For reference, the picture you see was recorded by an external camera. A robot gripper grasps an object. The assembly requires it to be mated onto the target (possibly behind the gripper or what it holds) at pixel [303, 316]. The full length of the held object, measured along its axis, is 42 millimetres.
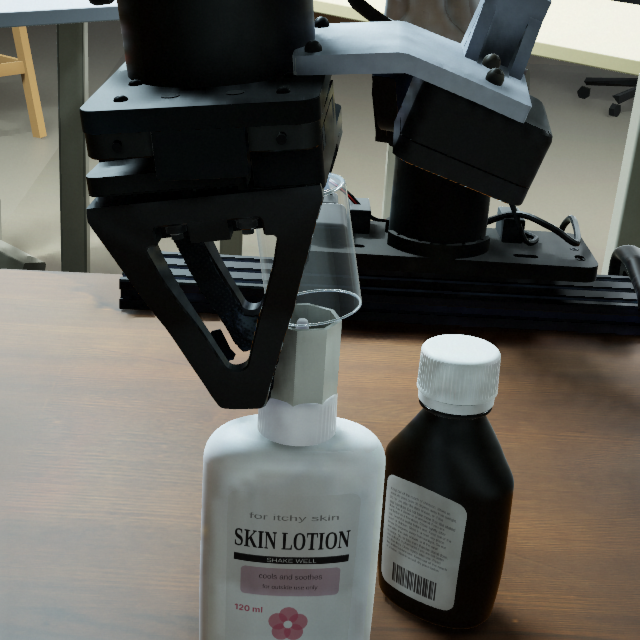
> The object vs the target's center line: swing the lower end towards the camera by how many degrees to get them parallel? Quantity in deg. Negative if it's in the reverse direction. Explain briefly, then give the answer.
If it were straight, the object would be seen about 69° from end-on
It's seen about 69° from end-on
Its back end leans 69 - 69 = 0°
Final answer: 0
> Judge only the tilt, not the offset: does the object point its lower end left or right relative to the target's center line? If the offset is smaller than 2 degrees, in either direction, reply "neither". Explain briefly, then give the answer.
Lower end at (314, 308)
10 mm back along its center line: (310, 279)
If it were straight, that would be at (316, 279)
The difference has a component of 5.6 px left
At about 3.1 px/mm, that's 5.6 / 3.1 = 1.8 mm
Its back end leans asin(1.8 / 10) = 10° that way, so its lower end points right
Final answer: Right
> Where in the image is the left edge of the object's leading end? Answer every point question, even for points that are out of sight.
(267, 313)
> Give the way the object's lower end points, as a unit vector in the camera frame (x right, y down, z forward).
[0.12, 0.92, 0.37]
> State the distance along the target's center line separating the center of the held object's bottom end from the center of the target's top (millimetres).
3.5 mm
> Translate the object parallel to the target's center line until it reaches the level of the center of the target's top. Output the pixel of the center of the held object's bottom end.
(314, 318)
